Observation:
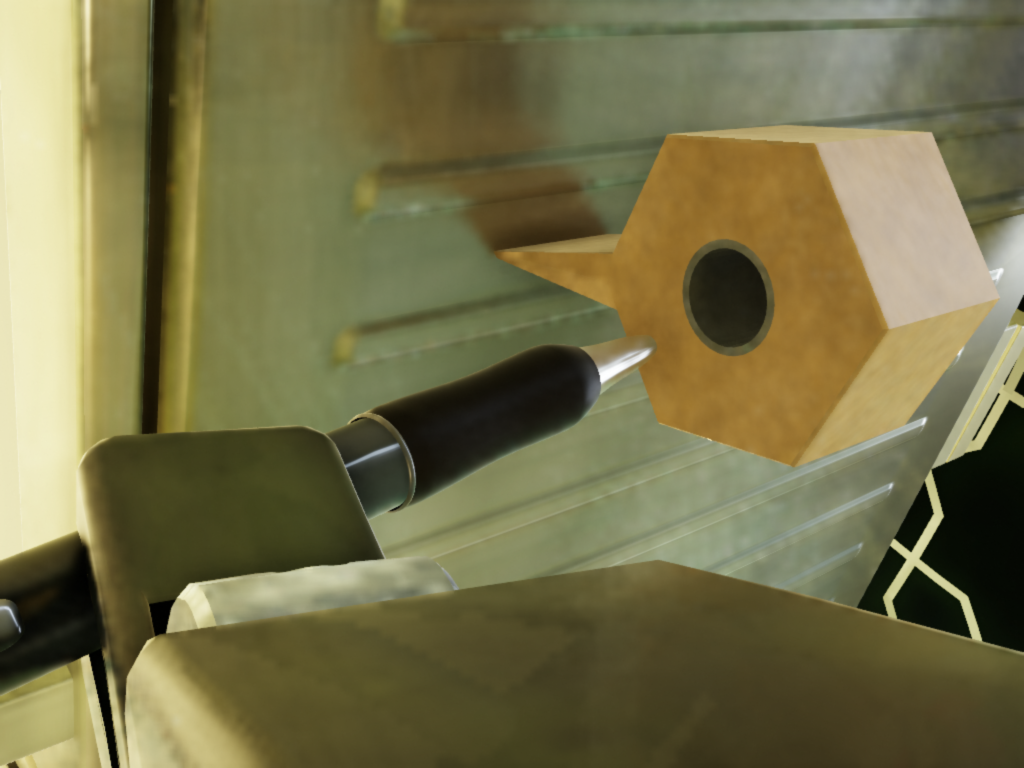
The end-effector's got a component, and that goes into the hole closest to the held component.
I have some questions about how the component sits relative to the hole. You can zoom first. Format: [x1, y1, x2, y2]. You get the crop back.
[340, 100, 820, 580]
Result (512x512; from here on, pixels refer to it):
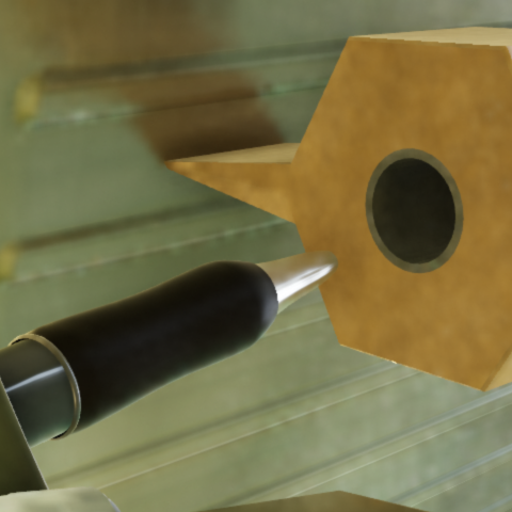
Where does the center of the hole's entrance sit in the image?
x=412, y=211
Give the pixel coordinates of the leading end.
x=329, y=261
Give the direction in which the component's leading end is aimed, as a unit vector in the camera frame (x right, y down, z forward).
[0.66, -0.28, 0.70]
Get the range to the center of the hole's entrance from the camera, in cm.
16.1 cm
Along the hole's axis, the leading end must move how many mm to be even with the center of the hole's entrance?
17 mm
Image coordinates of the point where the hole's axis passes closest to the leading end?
x=323, y=230
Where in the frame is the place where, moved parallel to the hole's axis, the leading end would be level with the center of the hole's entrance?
x=417, y=240
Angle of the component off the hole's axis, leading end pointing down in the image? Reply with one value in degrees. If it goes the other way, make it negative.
-6.1
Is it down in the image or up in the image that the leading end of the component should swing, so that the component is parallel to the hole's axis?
down
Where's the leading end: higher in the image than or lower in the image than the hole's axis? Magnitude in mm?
4 mm lower
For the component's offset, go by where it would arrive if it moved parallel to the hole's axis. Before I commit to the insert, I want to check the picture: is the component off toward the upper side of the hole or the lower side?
It's off toward the lower side in the picture.
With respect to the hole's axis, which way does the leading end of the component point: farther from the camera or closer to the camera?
farther
